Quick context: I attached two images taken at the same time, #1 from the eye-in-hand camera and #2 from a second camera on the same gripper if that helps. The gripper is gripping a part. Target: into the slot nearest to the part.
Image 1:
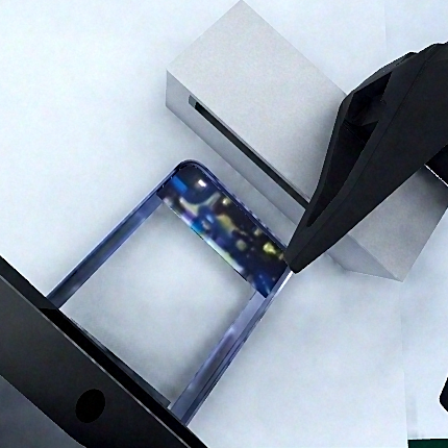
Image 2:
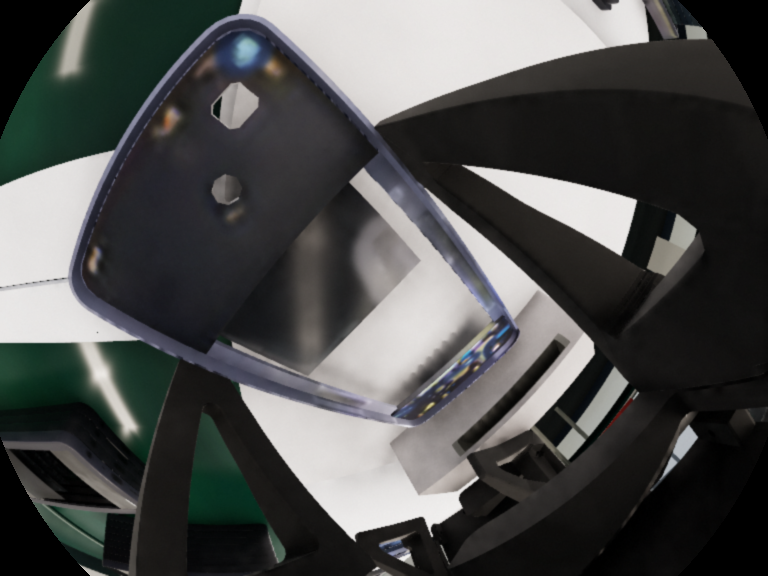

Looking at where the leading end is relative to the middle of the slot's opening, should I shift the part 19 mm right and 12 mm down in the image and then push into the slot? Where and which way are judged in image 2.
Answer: Not yet. Tilt the part's tail end 3.0° left and 4.0° up in the image, pivoting on its leading end. Turn it 4.7° counterclockwise, as seen from its tail end. Then make that move, and slide it straight in.
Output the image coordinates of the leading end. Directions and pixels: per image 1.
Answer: (245, 207)
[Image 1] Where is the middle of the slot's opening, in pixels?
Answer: (259, 163)
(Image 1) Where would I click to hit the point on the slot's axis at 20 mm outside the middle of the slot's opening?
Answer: (231, 196)
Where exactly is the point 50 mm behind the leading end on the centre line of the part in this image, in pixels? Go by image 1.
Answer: (176, 289)
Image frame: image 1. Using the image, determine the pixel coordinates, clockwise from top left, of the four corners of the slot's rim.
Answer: (196, 101), (329, 221), (319, 222), (194, 108)
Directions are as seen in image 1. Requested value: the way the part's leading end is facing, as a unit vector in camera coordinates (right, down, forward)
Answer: [0.64, -0.68, 0.36]
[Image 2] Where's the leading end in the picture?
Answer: (466, 381)
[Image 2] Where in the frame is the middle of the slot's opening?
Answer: (512, 397)
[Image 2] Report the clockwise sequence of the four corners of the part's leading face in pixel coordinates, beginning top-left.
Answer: (417, 415), (509, 333), (517, 341), (422, 424)
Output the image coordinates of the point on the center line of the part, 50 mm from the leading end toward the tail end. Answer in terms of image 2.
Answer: (420, 355)
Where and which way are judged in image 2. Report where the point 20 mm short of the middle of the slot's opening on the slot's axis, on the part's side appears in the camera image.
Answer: (500, 389)
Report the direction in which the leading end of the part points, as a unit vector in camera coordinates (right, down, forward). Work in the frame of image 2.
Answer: [0.60, 0.47, 0.65]
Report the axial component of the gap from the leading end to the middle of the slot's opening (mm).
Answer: 15 mm
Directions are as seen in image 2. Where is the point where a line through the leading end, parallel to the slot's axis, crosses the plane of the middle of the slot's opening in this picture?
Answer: (477, 387)
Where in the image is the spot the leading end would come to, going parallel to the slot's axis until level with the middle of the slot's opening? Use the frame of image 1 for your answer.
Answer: (263, 185)
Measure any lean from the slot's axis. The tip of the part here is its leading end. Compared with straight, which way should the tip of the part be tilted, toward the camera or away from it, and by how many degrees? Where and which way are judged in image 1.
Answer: Toward the camera, 5.0°
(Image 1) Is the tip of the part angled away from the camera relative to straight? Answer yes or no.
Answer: yes
